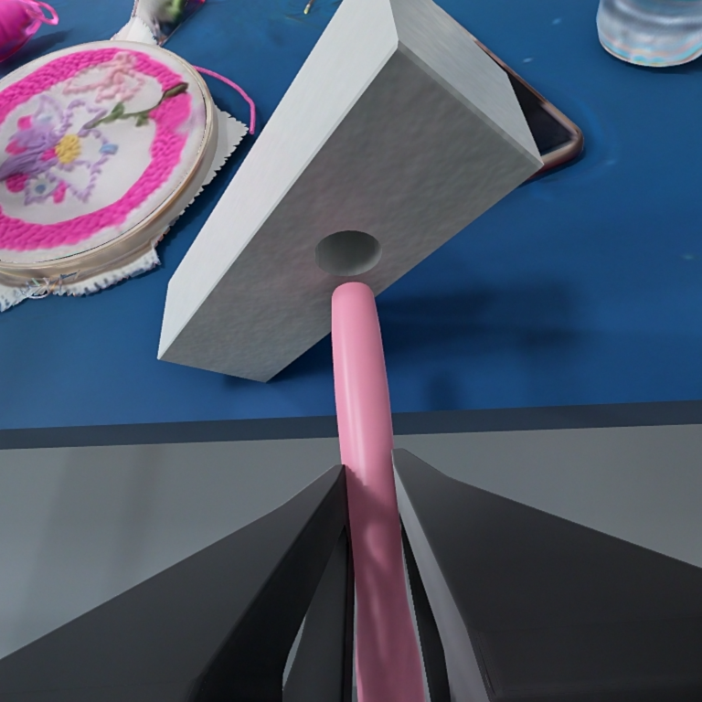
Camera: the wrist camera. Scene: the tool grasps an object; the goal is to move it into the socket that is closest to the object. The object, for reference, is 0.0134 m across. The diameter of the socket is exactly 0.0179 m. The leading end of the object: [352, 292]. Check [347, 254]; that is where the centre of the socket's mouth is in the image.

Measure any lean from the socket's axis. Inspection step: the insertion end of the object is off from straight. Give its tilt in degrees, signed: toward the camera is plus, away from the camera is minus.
4°
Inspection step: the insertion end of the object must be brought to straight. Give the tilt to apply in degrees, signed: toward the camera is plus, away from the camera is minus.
-4°
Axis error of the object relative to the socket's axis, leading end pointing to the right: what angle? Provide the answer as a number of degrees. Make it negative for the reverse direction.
0
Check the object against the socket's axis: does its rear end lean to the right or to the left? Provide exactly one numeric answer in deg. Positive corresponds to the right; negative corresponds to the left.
0
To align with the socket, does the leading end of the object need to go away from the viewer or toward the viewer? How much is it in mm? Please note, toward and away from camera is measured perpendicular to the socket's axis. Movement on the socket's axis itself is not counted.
toward, 11.3 mm
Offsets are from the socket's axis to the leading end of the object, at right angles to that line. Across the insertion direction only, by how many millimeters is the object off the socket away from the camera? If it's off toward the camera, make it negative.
+11.3 mm
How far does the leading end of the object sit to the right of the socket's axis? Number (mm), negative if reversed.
0.3
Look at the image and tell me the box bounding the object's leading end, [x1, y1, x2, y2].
[331, 280, 373, 303]
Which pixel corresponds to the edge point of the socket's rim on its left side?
[313, 258]
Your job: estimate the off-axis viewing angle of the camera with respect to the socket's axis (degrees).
50°
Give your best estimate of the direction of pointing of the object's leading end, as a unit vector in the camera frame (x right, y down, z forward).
[-0.08, -0.91, 0.41]
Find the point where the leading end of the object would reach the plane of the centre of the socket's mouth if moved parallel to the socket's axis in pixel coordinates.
[351, 280]
